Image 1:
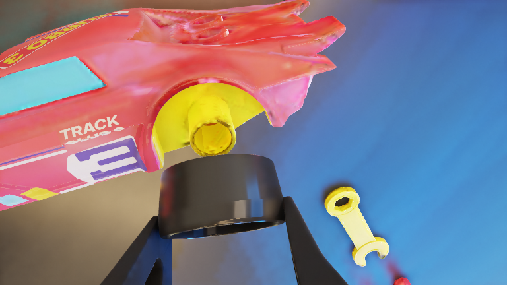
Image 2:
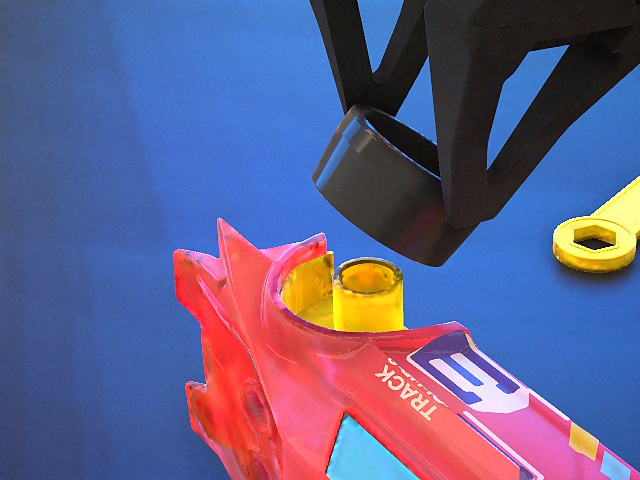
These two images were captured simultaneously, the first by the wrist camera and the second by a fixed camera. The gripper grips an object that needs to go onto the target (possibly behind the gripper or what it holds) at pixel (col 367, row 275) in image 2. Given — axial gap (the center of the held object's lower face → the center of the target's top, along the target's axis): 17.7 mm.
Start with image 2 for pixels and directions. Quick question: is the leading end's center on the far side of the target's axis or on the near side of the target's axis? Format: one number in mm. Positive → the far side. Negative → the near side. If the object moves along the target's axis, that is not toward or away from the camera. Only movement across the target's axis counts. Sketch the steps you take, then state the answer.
Image 2: leading end at [377, 219], target at [367, 275]
Image 1: leading end at [218, 171], target at [213, 139]
Let g be the gap along the axis, d the offset away from image 2's camera, and s the offset to the right in image 2
s ≈ 3.1 mm
In image 2 it looks 15.6 mm out along the axis: 0.83 g + 0.55 d = 15.6
In image 1 it looks -0.1 mm across the axis (right is positive): 0.89 d - 0.45 s = -0.1
Solving: g = 17.8 mm, d = 1.5 mm
Answer: 1.5
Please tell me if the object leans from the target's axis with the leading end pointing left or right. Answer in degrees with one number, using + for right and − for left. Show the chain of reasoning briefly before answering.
Leading end at [377, 219]
20 mm back along its center line: [418, 160]
If it were straight, that would be at [376, 156]
The difference has a component of 41.9 px right
At about 3.68 px/mm, that's 41.9 / 3.68 = 11.4 mm
Its back end leans asin(11.4 / 20) = 35° that way, so its leading end points left
Answer: -35
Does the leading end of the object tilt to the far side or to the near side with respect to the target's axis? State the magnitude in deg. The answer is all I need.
15° to the near side
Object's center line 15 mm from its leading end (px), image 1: [222, 209]
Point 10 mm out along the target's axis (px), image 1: [215, 153]
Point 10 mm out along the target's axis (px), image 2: [367, 245]
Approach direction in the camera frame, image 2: [0.03, 0.85, 0.53]
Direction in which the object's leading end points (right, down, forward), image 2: [-0.55, 0.80, 0.26]
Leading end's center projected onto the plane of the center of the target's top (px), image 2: [378, 272]
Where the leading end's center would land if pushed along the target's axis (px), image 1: [214, 146]
